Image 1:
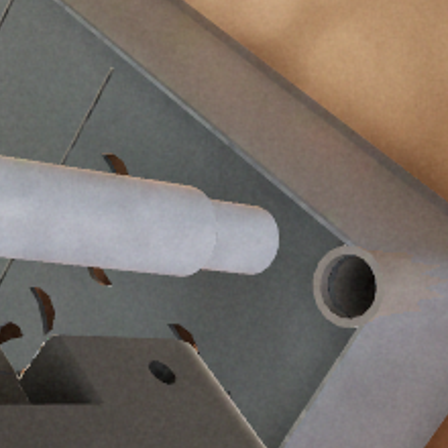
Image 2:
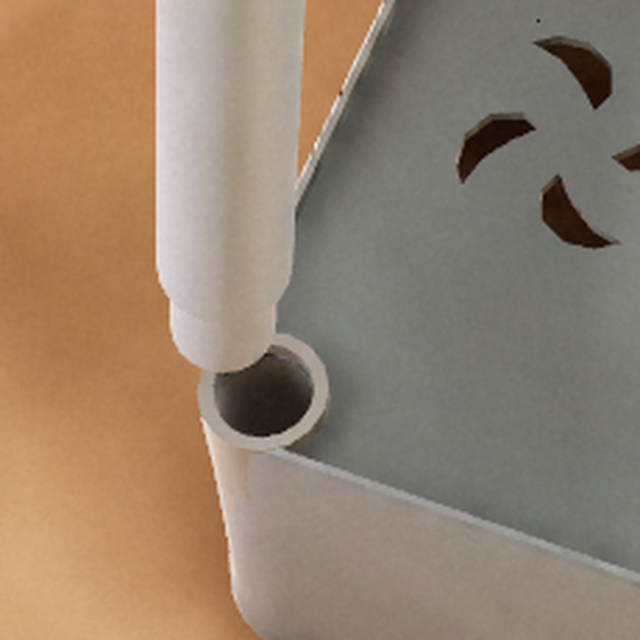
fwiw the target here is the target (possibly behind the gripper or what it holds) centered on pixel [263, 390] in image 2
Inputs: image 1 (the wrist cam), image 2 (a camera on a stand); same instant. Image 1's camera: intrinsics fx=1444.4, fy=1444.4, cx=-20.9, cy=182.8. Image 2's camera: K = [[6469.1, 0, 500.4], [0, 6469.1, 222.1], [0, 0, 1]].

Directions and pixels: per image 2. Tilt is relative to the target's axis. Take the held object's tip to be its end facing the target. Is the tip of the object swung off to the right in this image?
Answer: No.

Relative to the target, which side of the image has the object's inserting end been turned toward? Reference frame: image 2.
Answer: Left

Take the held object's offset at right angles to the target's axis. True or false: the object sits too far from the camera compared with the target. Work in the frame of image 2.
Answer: False

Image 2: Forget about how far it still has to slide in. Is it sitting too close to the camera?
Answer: Yes

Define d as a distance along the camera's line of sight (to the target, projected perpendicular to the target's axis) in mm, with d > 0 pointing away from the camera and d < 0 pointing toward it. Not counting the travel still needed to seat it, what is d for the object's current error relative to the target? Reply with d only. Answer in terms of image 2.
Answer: -8.7

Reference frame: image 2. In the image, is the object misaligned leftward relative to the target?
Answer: Yes

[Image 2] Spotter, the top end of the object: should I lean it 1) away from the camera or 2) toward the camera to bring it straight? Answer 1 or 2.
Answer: 1

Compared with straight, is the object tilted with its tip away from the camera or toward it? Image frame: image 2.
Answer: It's tilted with its tip away from the camera.
